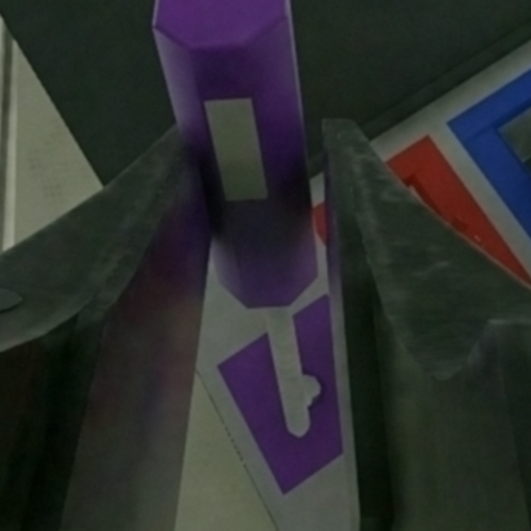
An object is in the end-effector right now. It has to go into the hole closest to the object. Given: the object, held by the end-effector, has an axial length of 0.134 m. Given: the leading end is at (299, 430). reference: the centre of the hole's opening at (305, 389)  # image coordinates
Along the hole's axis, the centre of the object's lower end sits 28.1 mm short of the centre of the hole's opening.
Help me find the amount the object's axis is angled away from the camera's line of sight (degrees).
21.8 degrees
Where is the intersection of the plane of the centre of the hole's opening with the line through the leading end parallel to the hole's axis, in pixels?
(307, 433)
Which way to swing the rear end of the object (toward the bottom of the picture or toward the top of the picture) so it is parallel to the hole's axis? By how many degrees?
down, 20.0 degrees
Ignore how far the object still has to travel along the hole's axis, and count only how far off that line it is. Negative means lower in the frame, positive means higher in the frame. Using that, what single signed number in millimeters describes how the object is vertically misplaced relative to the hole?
-10.0 mm
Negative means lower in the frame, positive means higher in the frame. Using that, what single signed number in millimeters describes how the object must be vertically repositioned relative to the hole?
+10.0 mm
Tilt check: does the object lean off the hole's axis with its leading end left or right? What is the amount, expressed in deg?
right, 0.6 degrees
